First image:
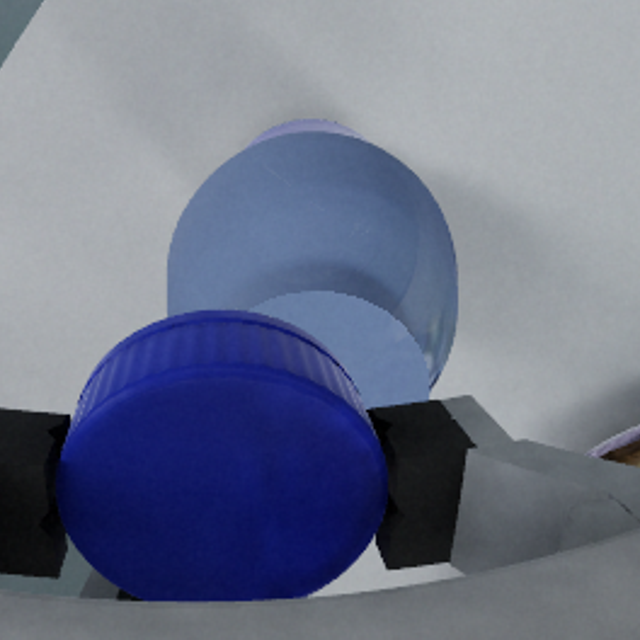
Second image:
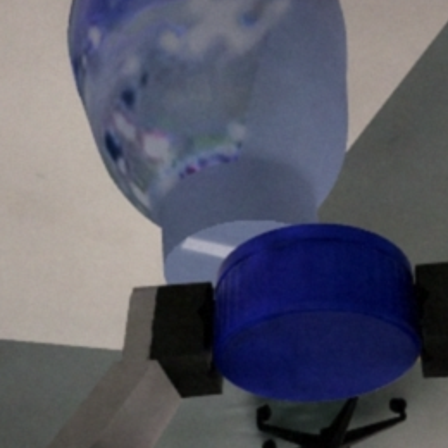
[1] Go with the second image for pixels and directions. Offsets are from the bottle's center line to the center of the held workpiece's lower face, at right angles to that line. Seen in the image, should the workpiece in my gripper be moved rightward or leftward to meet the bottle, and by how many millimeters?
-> Leftward, 13.5 mm
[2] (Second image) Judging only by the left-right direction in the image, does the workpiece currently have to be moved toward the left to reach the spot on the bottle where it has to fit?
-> Yes
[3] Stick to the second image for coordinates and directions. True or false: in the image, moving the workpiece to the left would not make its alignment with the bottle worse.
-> True
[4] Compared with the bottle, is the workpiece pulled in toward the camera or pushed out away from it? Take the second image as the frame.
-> Pulled in
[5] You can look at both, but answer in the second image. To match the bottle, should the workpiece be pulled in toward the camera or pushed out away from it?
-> Pushed out
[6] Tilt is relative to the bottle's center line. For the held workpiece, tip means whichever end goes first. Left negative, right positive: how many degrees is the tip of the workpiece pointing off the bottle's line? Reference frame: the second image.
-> 8°
